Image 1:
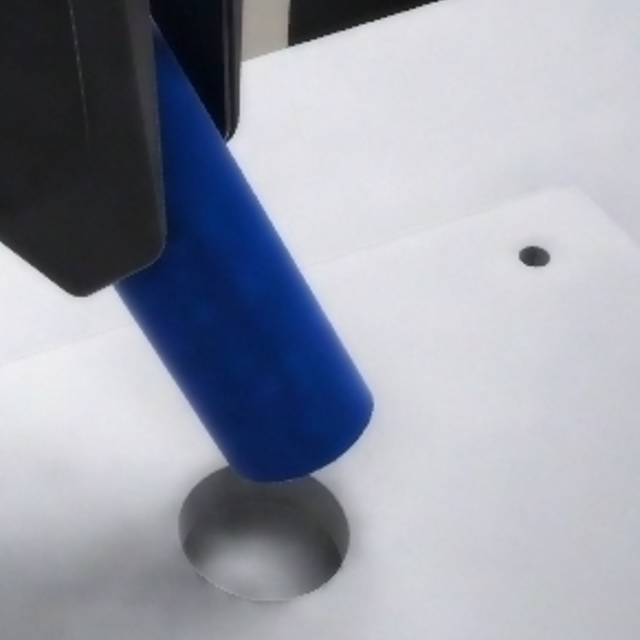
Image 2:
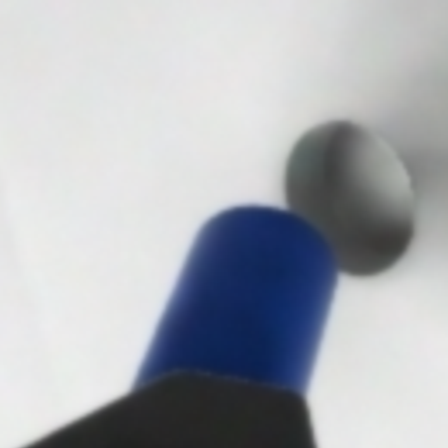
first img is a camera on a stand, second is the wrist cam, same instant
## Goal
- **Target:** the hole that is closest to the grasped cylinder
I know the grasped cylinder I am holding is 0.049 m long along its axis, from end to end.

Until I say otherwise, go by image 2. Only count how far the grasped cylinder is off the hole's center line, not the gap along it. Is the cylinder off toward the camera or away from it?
away

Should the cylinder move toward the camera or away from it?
toward

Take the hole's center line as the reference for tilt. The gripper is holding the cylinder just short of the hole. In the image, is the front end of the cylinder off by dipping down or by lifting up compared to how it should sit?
up

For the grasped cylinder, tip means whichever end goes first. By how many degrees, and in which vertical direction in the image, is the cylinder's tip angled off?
26° up

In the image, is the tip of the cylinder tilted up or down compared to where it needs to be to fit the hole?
up

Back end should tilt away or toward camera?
away

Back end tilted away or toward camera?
toward

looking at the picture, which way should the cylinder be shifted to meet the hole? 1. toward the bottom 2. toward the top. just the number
2
